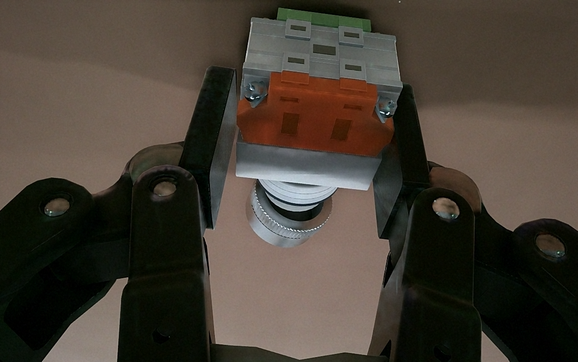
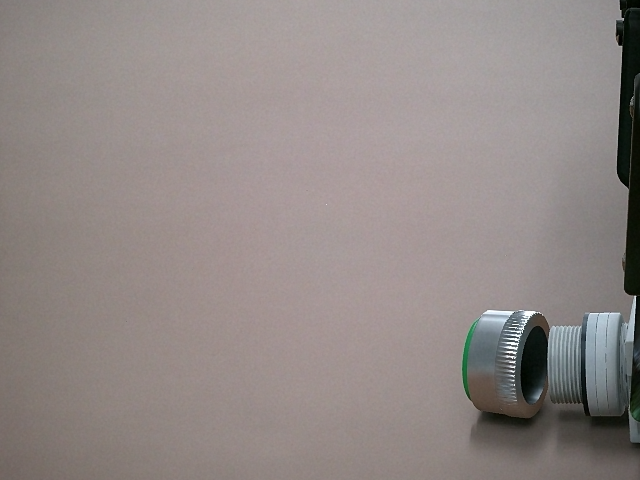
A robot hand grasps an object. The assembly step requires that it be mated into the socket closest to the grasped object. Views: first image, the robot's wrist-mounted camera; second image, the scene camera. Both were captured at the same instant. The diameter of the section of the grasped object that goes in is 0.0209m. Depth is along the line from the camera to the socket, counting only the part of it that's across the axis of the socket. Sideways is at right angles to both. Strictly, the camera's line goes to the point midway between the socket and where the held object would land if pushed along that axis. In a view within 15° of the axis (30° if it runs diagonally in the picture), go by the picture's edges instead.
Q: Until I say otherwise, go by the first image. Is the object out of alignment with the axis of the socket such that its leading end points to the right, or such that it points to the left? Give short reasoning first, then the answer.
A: Leading end at x=294, y=185
50 mm back along its center line: x=320, y=66
If it were straight, that would be at x=367, y=76
The difference has a component of 43.7 px to the left
At about 4.16 px/mm, that's 43.7 / 4.16 = 10.5 mm
Its tail end leans asin(10.5 / 50) = 12° that way, so its leading end points to the right
So: Right
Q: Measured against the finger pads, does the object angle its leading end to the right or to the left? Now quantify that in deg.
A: Left, 3 degrees
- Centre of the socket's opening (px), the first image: x=295, y=193
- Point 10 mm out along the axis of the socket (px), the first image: x=306, y=177
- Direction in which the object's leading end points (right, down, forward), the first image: [-0.11, 0.57, 0.81]
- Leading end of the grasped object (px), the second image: x=552, y=364
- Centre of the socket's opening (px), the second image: x=534, y=365
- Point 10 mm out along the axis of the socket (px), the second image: x=569, y=368
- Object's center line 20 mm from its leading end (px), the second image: x=627, y=364
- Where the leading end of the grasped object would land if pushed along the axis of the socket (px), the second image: x=536, y=363
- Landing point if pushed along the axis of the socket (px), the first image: x=290, y=191
